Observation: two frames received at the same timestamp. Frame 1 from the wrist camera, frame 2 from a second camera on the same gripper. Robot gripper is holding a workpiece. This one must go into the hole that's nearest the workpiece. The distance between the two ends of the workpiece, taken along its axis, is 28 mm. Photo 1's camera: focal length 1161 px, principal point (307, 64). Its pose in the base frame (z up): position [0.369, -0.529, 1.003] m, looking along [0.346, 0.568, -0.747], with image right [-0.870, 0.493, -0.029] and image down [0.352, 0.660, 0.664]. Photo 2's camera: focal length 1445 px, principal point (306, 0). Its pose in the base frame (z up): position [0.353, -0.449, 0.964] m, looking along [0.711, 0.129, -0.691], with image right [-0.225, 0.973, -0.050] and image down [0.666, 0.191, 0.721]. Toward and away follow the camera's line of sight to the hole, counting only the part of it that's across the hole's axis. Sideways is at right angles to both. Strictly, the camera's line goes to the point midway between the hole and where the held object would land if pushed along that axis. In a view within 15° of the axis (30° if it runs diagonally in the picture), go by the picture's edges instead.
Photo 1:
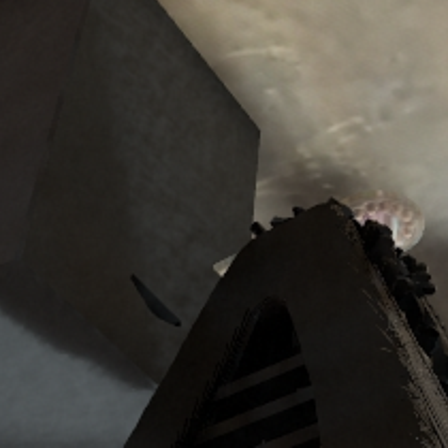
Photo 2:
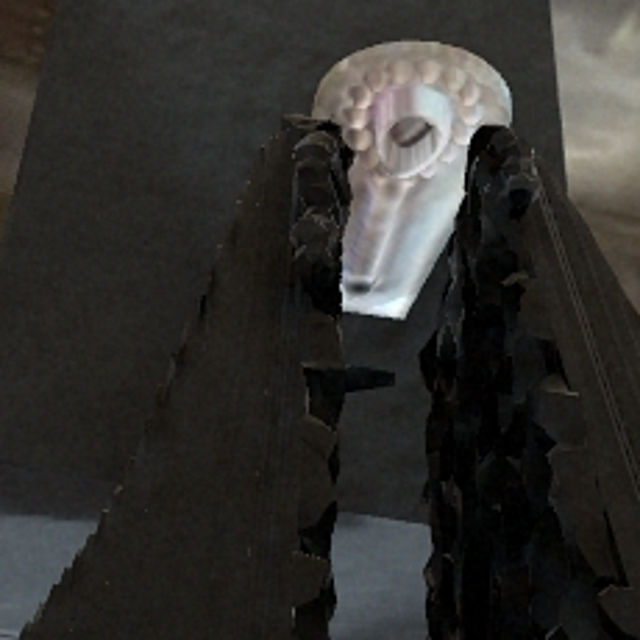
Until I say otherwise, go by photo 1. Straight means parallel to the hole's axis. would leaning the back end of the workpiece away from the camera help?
yes

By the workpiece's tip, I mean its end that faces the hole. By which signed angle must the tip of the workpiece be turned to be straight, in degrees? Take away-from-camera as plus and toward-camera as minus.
-3°

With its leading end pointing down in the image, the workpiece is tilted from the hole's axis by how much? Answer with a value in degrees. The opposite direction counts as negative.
3

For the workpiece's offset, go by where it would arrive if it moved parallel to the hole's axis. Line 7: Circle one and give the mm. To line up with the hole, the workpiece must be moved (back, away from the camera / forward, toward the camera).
Back, away from the camera, 2 mm

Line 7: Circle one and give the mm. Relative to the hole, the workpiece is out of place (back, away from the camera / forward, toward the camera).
Forward, toward the camera, 2 mm

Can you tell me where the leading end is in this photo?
(232, 283)

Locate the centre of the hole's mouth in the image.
(155, 306)

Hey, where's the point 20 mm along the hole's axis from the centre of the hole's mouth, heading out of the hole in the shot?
(282, 264)

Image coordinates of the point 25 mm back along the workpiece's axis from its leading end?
(397, 218)

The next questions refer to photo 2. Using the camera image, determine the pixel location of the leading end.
(346, 306)

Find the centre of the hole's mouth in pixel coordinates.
(320, 376)

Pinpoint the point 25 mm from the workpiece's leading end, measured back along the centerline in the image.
(423, 83)

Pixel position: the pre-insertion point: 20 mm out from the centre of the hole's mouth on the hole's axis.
(391, 238)

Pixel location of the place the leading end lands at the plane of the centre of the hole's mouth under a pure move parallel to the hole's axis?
(301, 394)

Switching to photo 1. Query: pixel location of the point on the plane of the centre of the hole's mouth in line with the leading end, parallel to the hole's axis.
(148, 311)
